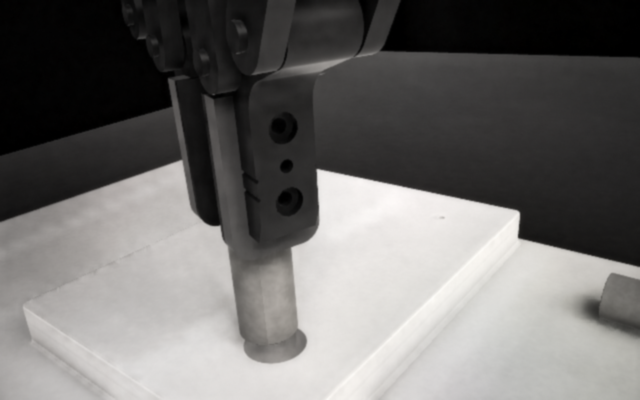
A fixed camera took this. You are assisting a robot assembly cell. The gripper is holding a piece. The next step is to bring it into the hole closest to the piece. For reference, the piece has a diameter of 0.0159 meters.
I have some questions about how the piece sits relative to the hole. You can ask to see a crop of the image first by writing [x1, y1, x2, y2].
[180, 220, 360, 400]
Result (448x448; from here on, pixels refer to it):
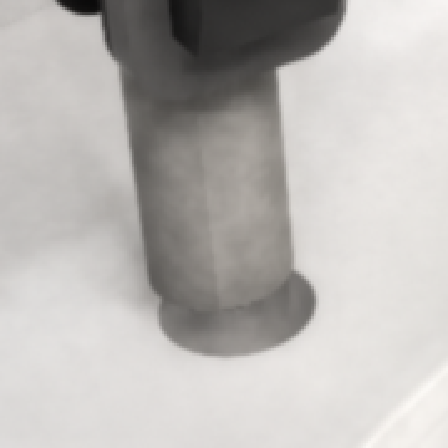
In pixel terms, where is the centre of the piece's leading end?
(221, 268)
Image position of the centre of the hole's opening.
(237, 304)
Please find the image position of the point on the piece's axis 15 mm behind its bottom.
(208, 150)
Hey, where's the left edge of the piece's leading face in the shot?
(148, 278)
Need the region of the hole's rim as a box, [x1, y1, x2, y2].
[159, 258, 314, 355]
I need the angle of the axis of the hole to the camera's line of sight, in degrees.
54
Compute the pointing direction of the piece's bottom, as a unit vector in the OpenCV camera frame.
[0.06, 0.92, 0.39]
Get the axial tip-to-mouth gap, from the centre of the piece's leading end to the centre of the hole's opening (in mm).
2.4
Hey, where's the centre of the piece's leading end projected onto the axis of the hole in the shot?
(235, 286)
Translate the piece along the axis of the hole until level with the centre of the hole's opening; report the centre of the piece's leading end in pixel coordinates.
(223, 286)
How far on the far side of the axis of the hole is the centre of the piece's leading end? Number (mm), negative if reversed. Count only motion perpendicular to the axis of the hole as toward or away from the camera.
3.6
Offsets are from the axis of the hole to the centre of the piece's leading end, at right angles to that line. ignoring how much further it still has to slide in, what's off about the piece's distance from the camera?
it's too far
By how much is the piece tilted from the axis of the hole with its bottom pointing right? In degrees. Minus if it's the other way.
0
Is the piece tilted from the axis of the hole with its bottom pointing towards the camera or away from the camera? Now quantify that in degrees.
1 deg away
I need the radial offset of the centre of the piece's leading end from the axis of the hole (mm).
3.8
